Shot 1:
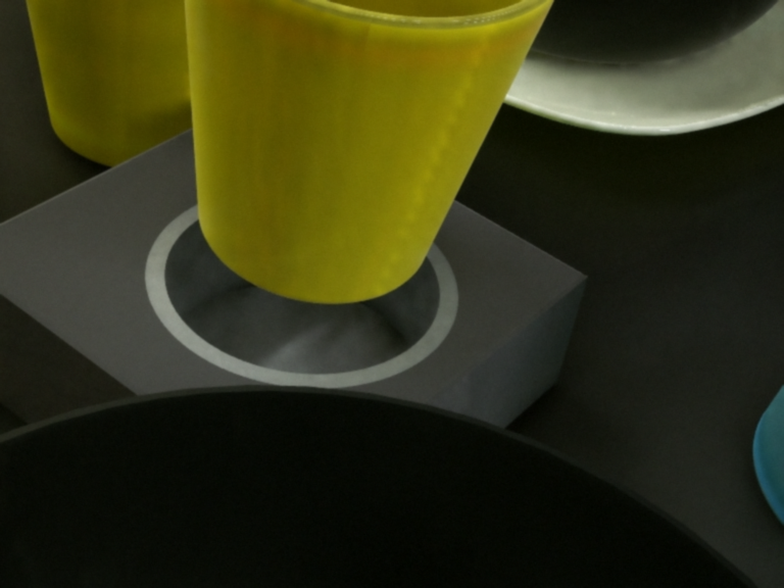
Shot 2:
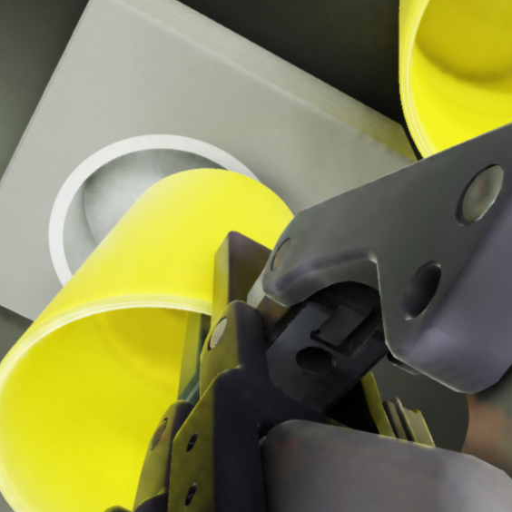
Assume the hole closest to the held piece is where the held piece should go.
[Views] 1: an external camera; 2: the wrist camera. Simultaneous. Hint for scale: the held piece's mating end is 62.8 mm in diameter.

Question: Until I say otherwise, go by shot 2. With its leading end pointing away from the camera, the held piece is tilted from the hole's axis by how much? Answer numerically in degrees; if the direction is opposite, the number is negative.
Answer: -4
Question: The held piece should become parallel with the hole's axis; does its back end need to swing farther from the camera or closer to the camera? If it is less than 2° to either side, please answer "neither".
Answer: Closer
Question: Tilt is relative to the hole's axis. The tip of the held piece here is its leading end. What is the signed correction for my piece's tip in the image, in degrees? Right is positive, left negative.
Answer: -2°
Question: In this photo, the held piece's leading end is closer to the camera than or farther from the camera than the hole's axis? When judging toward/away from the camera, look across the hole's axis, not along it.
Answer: Closer
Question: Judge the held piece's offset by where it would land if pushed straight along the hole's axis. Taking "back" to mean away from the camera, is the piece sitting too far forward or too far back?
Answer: too far forward
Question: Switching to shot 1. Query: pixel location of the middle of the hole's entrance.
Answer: [304, 278]
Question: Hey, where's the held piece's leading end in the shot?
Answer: [313, 226]
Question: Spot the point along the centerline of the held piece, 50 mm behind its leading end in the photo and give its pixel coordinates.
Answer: [349, 51]
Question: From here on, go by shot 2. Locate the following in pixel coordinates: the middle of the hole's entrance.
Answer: [165, 245]
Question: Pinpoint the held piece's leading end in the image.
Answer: [212, 248]
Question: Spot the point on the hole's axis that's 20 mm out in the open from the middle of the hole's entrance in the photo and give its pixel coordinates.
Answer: [156, 277]
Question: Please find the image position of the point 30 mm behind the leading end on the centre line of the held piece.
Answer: [199, 306]
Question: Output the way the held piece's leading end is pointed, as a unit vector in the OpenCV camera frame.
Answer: [0.07, -0.38, 0.92]
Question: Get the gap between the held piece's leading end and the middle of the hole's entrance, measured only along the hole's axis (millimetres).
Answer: 3.9 mm
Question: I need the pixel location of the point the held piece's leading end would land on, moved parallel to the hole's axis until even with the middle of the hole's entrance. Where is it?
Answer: [213, 242]
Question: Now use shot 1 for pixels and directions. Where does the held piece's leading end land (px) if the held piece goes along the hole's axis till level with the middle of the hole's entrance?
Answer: [312, 239]
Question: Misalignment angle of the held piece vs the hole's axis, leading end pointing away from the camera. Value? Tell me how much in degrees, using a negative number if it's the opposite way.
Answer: +3
